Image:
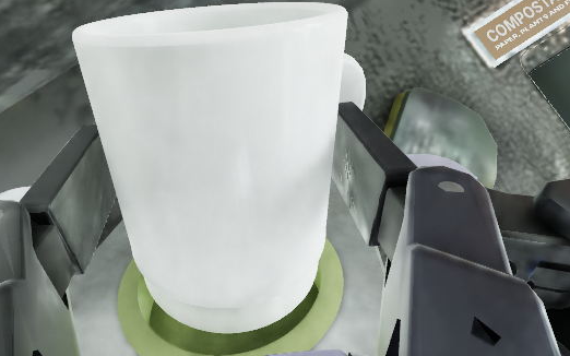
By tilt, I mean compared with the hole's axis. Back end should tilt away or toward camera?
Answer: away
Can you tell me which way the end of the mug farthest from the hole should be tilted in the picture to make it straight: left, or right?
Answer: Left
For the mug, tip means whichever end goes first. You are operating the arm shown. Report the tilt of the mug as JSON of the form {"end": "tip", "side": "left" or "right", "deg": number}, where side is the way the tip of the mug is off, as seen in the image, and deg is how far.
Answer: {"end": "tip", "side": "left", "deg": 3}
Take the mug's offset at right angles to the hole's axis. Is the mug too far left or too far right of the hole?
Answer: right
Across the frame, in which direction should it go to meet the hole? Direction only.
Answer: left
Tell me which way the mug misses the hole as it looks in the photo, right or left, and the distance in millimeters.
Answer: Right, 1.7 millimeters
